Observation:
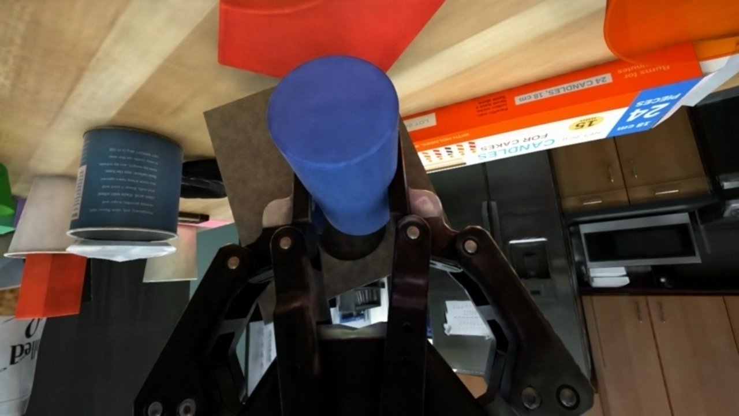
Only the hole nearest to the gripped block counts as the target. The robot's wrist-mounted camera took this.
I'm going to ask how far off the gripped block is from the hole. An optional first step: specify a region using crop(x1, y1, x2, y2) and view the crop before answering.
crop(240, 70, 490, 320)
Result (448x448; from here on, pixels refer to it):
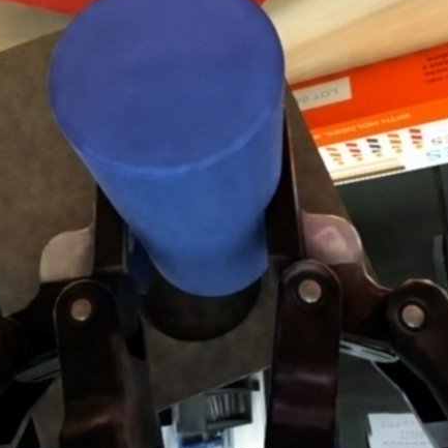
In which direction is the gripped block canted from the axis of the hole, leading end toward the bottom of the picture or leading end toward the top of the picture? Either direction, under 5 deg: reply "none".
down
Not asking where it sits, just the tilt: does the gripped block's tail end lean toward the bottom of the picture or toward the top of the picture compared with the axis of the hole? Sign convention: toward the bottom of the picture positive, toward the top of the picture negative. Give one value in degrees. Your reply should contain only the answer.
-6
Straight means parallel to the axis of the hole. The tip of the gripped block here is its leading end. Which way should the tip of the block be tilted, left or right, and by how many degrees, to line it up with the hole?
Left, 2 degrees
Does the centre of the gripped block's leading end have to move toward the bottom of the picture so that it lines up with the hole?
yes
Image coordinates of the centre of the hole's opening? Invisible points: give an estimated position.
(194, 273)
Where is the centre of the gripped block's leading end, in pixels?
(213, 233)
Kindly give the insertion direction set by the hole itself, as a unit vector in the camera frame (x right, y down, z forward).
[0.04, 0.22, 0.98]
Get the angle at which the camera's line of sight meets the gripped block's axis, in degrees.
21
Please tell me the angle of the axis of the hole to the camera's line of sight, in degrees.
12
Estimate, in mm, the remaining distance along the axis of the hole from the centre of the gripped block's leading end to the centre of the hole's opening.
Can't tell exactly from nearly end-on: roughly 3 to 20 mm. A look from the side would help.
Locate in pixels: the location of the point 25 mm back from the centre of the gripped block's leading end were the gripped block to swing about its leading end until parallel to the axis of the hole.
(205, 208)
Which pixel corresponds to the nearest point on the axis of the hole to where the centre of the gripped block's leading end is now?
(191, 268)
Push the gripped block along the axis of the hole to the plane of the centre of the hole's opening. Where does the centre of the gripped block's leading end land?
(214, 239)
